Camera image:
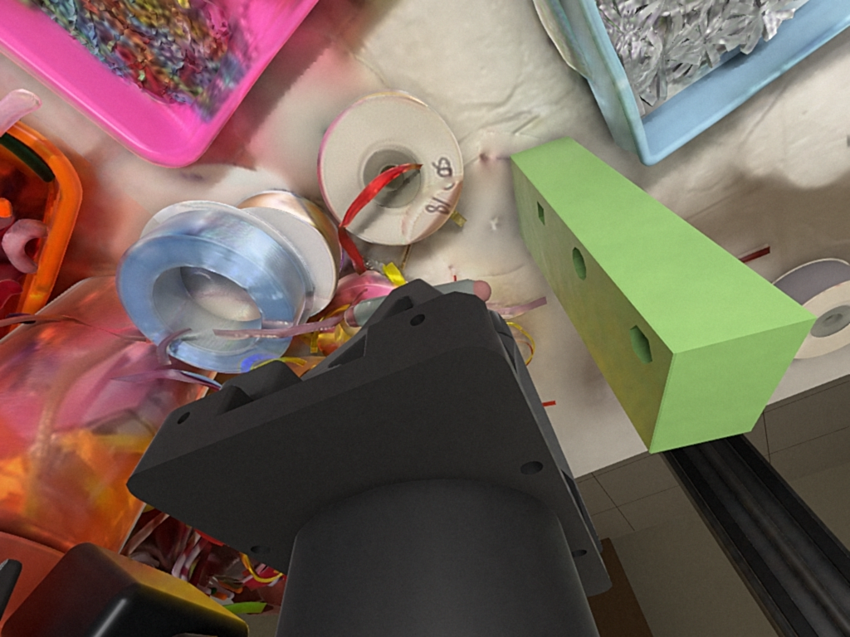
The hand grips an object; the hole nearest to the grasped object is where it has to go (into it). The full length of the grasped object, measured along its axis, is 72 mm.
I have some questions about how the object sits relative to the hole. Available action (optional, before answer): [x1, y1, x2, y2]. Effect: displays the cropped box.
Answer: [460, 180, 640, 360]
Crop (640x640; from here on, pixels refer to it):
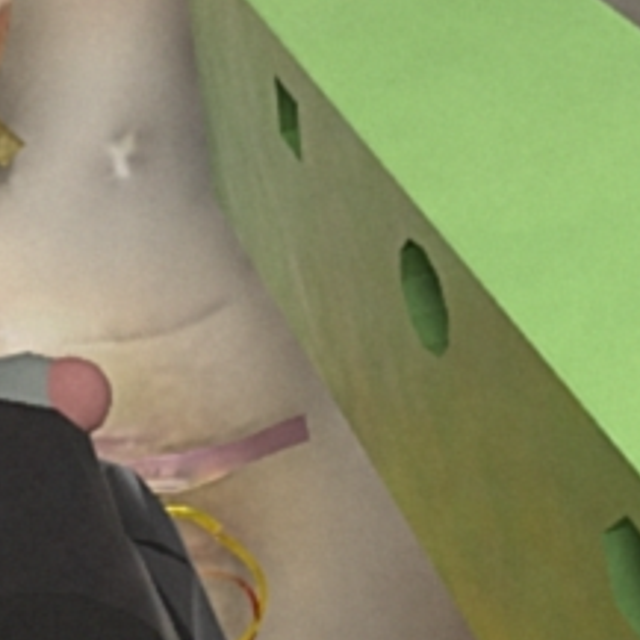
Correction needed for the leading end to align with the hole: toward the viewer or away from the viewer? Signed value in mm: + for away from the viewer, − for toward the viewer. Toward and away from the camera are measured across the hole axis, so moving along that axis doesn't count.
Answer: -3.9
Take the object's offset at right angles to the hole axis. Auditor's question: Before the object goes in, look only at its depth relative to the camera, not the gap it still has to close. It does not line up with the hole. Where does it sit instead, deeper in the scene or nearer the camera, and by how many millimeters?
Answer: Deeper in the scene, 3.9 mm
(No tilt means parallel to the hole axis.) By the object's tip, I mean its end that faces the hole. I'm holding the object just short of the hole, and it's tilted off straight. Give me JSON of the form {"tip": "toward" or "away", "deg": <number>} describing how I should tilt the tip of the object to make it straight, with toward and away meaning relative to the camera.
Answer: {"tip": "away", "deg": 22}
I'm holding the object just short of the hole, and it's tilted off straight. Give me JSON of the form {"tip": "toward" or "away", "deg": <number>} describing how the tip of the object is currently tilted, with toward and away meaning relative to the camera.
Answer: {"tip": "toward", "deg": 22}
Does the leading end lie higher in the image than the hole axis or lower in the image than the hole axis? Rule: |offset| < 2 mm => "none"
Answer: none
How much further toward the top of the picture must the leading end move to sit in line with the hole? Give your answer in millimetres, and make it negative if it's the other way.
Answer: 0.1
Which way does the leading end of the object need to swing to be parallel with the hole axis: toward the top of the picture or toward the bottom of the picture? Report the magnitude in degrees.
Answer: up, 5 degrees
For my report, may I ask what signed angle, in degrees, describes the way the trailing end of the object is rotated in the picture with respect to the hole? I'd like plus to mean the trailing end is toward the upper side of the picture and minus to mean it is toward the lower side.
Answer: +5°
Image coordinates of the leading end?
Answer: [108, 390]
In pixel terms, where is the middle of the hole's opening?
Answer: [423, 298]
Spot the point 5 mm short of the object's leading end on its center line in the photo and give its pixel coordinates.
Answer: [65, 398]
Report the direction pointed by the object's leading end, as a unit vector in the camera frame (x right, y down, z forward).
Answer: [0.87, -0.15, -0.47]
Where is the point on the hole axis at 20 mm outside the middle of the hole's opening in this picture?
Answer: [230, 354]
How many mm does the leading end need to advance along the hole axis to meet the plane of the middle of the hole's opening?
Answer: 32.8 mm
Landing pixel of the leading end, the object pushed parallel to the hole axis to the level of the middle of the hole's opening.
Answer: [412, 302]
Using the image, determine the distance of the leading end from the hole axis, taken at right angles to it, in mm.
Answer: 3.9 mm
